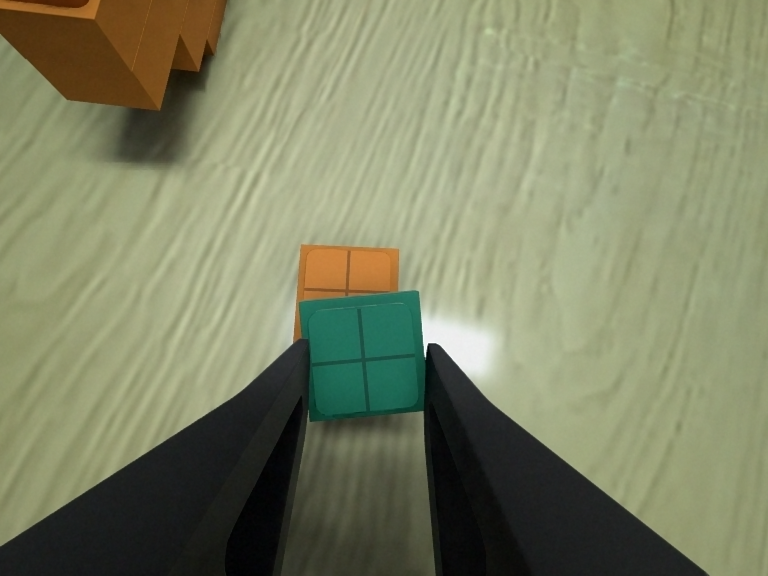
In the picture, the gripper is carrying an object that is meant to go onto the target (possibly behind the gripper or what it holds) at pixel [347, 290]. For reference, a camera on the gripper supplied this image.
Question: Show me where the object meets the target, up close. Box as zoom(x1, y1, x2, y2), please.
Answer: zoom(120, 80, 520, 480)
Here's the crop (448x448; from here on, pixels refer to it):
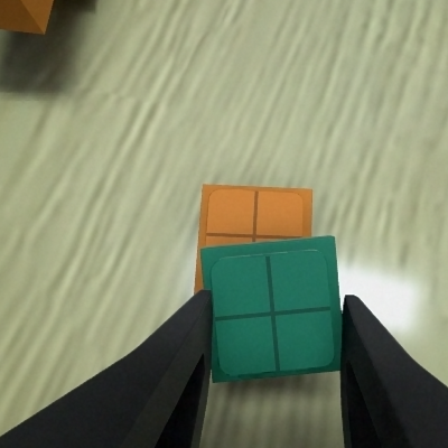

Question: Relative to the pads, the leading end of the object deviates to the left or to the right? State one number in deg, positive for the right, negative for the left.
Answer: 0

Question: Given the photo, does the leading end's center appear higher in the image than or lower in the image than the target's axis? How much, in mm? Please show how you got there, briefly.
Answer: Leading end at (274, 303), target at (254, 236)
Gap along the axis ≈ 5.3 mm
Pushed straight on, it lands at (274, 305)
Its miss has a component of 69.2 px toward the bottom of the picture
Scale that way ≈ 3.71 px/mm
Offset = 69.2 / 3.71 = 18.7 mm
Answer: 18.7 mm lower

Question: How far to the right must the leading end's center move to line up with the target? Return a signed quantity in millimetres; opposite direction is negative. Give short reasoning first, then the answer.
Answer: Leading end at (274, 303), target at (254, 236)
Gap along the axis ≈ 5.3 mm
Pushed straight on, it lands at (274, 305)
Its miss has a component of 21.1 px to the right
Scale that way ≈ 3.76 px/mm
Offset = 21.1 / 3.76 = 5.6 mm
Answer: -5.6

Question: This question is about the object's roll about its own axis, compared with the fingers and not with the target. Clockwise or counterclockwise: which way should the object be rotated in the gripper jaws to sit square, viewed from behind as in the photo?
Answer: Clockwise

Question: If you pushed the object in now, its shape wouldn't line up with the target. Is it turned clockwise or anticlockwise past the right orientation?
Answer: It's turned anticlockwise past it.

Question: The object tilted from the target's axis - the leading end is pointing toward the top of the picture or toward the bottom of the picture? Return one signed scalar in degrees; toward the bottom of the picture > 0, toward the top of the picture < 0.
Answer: -15

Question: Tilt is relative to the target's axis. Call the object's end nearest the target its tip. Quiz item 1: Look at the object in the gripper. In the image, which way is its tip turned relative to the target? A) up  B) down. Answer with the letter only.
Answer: A

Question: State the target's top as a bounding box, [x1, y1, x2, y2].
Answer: [200, 187, 305, 287]

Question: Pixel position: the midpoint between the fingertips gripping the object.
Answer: (278, 311)

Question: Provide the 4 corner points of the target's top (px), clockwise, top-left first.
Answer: (208, 187), (305, 191), (302, 287), (200, 283)

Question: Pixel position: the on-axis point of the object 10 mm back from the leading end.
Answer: (273, 310)

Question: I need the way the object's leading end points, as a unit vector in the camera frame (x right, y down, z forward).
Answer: [-0.02, -0.02, 1.00]

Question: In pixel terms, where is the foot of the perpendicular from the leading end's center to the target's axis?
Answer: (253, 231)
